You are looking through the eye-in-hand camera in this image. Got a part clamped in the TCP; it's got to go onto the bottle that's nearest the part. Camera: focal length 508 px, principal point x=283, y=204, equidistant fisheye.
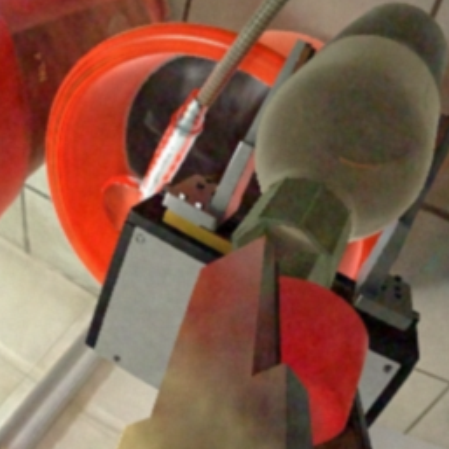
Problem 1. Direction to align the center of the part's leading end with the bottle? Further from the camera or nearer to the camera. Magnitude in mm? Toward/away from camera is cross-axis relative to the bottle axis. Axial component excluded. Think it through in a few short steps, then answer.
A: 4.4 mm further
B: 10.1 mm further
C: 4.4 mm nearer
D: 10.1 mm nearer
Leading end at x=300, y=326, bottle at x=280, y=263
Gap along the axis ≈ 11.2 mm
Pushed straight on, it lands at x=314, y=294
Its miss has a component of 13.8 px further from the camera
Scale that way ≈ 3.12 px/mm
Offset = 13.8 / 3.12 = 4.4 mm
Answer: C
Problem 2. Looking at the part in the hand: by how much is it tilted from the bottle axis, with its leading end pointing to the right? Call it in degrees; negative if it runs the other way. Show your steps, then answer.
Leading end at x=300, y=326
10 mm back along its center line: x=286, y=359
If it were straight, that would be at x=286, y=358
The difference has a component of 0.4 px to the left
At about 4.8 px/mm, that's 0.4 / 4.8 = 0.1 mm
Its back end leans asin(0.1 / 10) = 1° that way, so its leading end points to the right
Answer: 1
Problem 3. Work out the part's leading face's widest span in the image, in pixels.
137
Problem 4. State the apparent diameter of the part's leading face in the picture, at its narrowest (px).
91
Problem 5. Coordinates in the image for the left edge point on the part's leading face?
x=238, y=296
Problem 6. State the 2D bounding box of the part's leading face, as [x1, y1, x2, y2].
[237, 272, 368, 372]
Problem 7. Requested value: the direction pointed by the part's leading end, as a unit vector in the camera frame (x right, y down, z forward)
[0.32, -0.51, 0.80]
